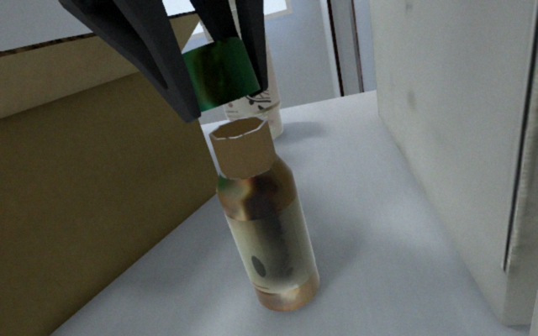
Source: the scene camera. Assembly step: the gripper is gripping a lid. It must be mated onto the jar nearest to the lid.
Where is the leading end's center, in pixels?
[225, 101]
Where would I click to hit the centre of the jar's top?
[237, 126]
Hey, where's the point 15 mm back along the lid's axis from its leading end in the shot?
[212, 67]
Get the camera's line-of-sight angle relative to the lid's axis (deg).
87.0
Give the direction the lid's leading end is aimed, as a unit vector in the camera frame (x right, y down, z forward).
[0.33, 0.90, 0.28]
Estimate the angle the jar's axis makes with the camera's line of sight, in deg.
73.3
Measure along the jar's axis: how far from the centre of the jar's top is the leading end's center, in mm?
12 mm
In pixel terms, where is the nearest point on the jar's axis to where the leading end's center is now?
[230, 101]
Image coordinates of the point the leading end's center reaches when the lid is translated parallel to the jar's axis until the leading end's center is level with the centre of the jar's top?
[233, 126]
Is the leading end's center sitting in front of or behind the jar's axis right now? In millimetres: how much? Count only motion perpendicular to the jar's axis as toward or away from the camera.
3 mm behind
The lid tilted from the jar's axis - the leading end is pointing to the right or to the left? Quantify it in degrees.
4.2° right
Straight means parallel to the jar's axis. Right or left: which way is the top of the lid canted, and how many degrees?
Left, 4.2 degrees
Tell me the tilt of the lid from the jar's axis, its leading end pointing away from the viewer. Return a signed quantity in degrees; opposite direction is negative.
-8.9
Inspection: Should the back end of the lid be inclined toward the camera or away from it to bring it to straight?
The back end should be inclined 8.9° toward the camera.
